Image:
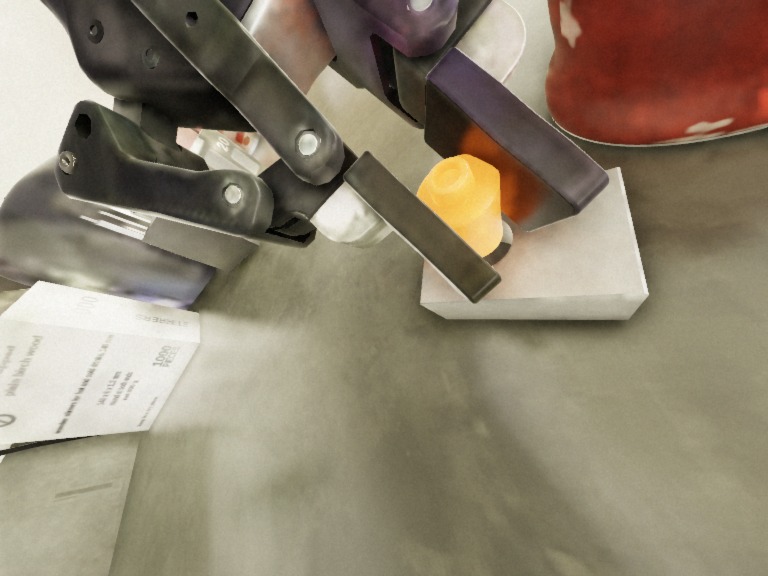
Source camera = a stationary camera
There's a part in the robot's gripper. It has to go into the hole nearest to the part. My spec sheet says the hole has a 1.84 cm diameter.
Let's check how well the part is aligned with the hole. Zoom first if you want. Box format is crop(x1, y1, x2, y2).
crop(400, 130, 550, 280)
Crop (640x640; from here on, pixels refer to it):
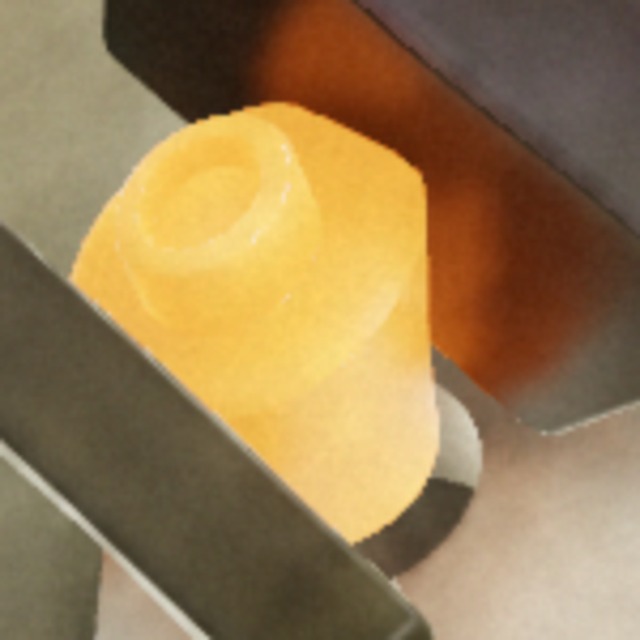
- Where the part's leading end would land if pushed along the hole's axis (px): (336, 482)

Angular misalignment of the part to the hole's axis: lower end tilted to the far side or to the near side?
Far side

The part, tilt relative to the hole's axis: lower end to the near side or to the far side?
Far side
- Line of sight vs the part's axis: 28.6°
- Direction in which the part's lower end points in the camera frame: [0.53, 0.24, 0.81]
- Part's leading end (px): (316, 450)

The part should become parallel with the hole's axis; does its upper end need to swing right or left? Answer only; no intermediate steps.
Left

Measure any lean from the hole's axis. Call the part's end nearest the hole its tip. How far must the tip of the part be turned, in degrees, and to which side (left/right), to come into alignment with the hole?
3.3 degrees, right
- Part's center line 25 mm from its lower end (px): (216, 233)
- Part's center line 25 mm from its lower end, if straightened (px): (166, 215)
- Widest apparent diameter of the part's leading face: 242 px
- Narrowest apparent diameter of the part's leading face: 192 px
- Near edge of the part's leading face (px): (369, 536)
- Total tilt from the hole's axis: 8.1°
